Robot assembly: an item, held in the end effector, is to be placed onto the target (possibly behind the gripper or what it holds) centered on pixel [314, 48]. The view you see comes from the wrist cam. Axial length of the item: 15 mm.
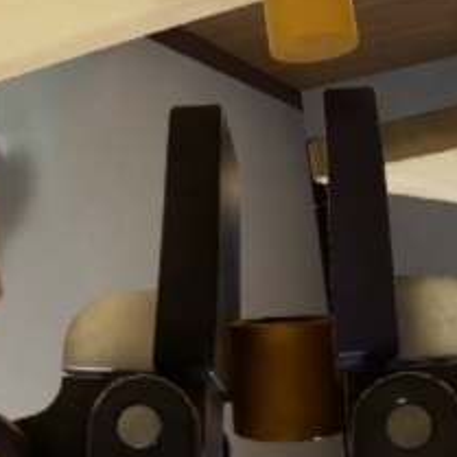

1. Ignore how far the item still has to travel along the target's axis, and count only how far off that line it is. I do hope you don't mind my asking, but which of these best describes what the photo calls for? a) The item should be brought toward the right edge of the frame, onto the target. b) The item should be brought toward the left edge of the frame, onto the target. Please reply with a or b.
a
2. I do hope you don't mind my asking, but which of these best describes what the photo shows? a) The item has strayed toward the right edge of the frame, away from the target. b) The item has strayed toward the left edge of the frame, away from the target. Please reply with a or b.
b
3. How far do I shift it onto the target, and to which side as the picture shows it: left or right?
8.3 mm to the right
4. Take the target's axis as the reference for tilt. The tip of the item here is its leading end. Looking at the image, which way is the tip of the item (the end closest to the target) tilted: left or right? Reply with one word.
right
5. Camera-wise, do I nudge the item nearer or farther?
nearer
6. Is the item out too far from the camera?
Yes
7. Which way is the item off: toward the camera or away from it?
Away from the camera, 8.0 mm.
